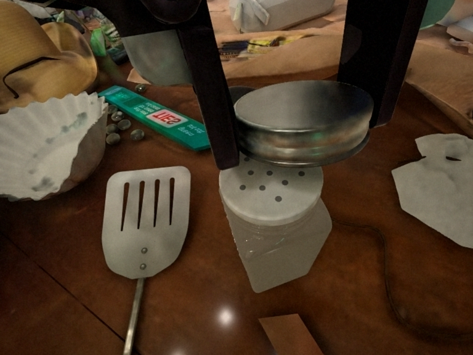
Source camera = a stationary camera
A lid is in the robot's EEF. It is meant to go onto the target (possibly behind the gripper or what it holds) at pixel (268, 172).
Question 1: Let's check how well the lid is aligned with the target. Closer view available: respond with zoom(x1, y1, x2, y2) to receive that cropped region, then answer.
zoom(120, 0, 400, 280)
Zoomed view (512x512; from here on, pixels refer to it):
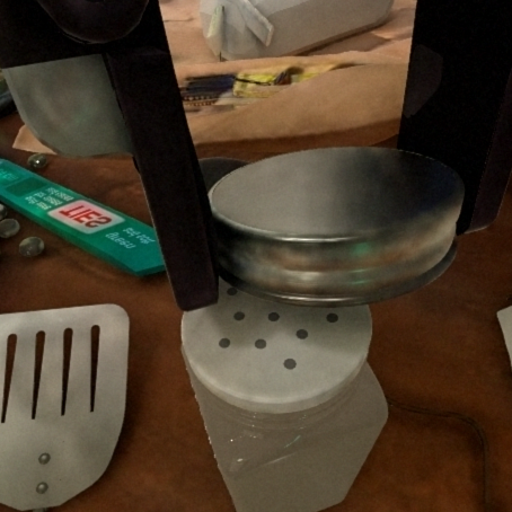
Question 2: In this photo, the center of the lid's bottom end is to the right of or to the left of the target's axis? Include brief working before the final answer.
Bottom at [322, 240], target at [272, 314]
Gap along the axis ≈ 11.3 mm
Pushed straight on, it lands at [318, 280]
Its miss has a component of 44.9 px to the right
Scale that way ≈ 4.85 px/mm
Offset = 44.9 / 4.85 = 9.3 mm
Answer: right
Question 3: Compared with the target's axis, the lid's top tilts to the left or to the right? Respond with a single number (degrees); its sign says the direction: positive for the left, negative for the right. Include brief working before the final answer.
Bottom at [322, 240]
10 mm back along its center line: [324, 188]
If it were straight, that would be at [327, 195]
The difference has a component of 2.6 px to the left
At about 5.94 px/mm, that's 2.6 / 5.94 = 0.4 mm
Its top leans asin(0.4 / 10) = 2° that way, so its bottom points to the right
Answer: 2
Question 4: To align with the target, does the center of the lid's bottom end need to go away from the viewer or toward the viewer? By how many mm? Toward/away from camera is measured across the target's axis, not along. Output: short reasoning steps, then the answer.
Bottom at [322, 240], target at [272, 314]
Gap along the axis ≈ 11.3 mm
Pushed straight on, it lands at [318, 280]
Its miss has a component of 35.3 px away from the viewer
Scale that way ≈ 3.62 px/mm
Offset = 35.3 / 3.62 = 9.8 mm
Answer: toward, 9.8 mm
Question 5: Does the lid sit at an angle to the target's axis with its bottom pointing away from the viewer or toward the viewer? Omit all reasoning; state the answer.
toward
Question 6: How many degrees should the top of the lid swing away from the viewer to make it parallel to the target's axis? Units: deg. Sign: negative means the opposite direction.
-14
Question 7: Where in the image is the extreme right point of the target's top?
[373, 317]
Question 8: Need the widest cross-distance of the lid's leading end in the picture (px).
247 px
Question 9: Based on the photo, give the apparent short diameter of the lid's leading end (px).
115 px
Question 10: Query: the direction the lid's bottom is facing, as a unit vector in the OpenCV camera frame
[0.15, 0.78, 0.61]
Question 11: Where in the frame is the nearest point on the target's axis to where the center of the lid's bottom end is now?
[271, 276]
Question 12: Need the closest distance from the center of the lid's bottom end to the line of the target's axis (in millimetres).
13.5 mm
